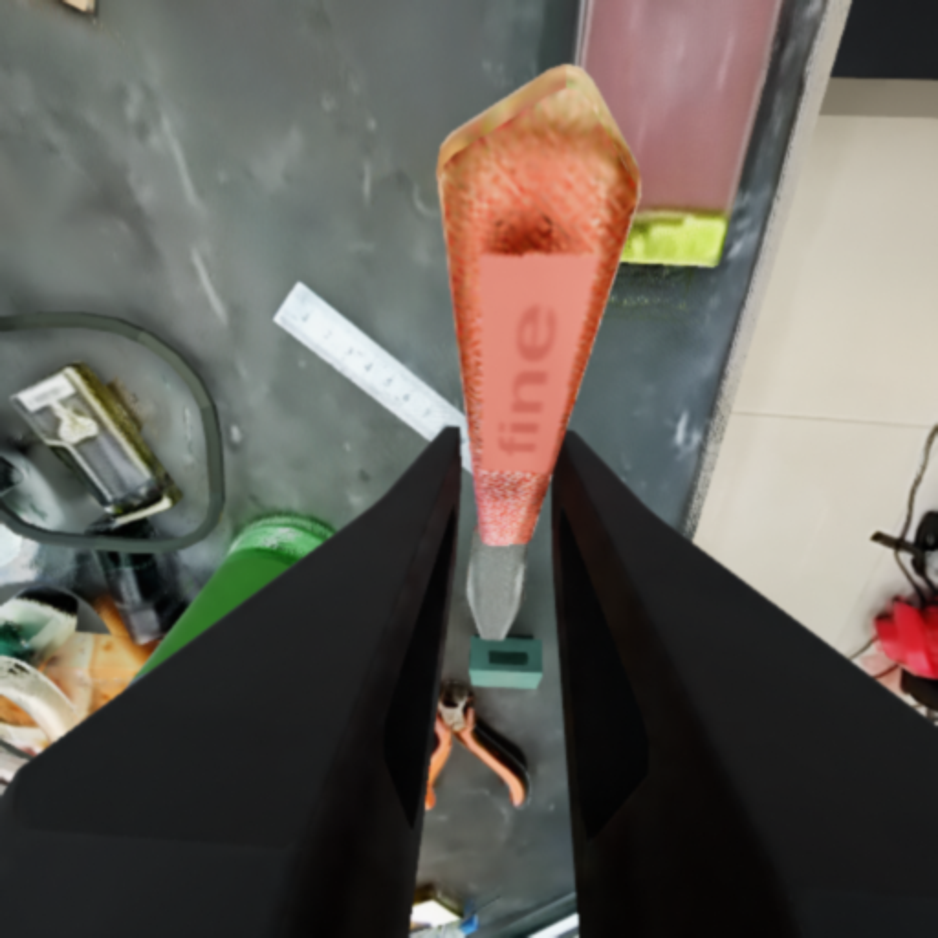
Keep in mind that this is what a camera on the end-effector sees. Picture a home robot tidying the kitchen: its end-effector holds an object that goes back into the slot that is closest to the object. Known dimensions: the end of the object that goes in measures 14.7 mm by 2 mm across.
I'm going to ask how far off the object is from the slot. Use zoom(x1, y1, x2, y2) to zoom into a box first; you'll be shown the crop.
zoom(380, 530, 570, 720)
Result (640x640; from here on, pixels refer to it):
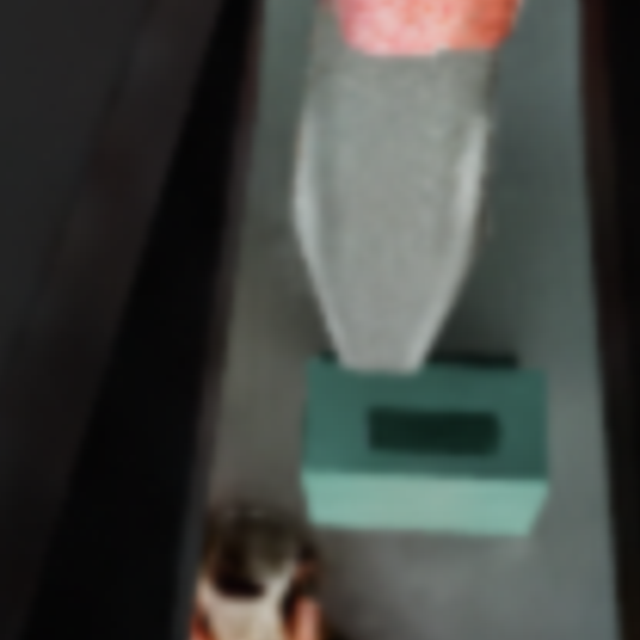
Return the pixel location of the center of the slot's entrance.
[431, 432]
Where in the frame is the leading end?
[379, 364]
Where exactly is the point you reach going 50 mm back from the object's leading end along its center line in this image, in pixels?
[393, 220]
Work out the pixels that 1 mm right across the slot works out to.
7.7
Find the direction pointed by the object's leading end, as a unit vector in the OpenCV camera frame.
[0.01, 0.55, 0.83]
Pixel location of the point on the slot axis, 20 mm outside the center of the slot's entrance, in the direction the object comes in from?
[435, 395]
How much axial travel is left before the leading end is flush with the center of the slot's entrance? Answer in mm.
Unclear from nearly end-on: probably 13 to 38 mm. A side view would settle it.
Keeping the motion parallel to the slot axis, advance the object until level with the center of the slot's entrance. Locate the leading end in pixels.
[380, 413]
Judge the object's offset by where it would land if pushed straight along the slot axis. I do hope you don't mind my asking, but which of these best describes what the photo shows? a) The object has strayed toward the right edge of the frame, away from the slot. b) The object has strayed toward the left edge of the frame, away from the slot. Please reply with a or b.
b
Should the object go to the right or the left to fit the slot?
It should go to the right.
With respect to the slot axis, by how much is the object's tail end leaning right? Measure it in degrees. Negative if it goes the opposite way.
2
